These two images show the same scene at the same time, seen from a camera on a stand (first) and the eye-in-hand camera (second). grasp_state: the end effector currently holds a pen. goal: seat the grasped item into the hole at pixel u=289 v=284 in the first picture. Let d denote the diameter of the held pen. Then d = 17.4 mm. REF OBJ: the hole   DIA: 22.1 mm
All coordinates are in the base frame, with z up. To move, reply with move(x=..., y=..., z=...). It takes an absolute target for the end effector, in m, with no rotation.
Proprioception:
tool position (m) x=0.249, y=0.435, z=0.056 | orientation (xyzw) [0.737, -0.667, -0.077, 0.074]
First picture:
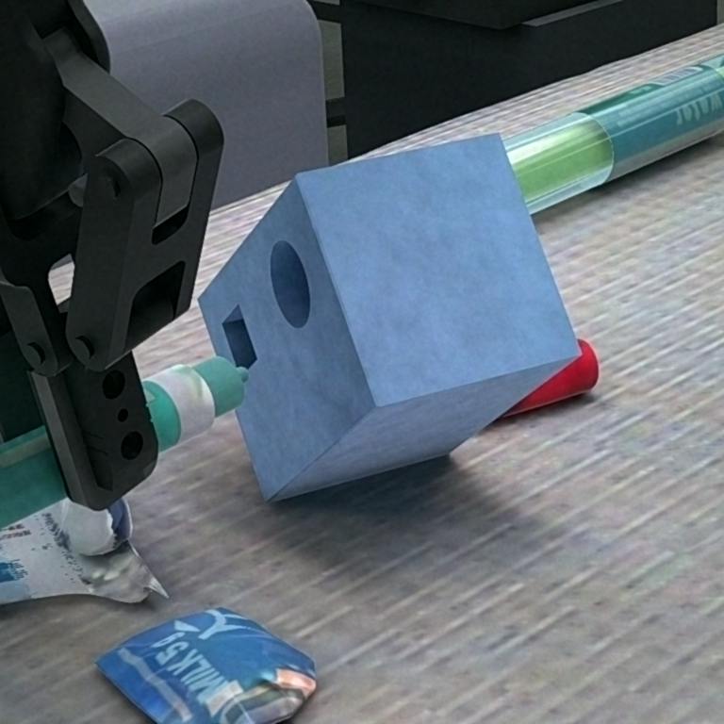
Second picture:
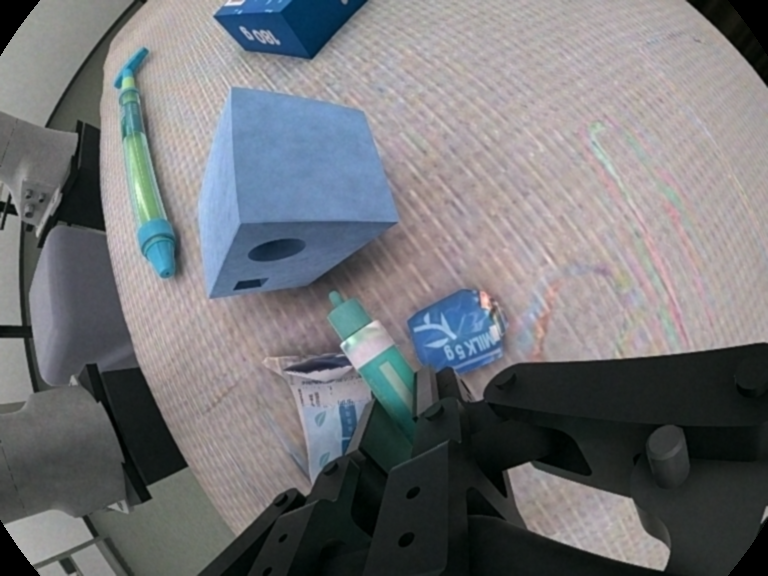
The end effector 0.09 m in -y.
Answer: move(x=0.249, y=0.345, z=0.056)
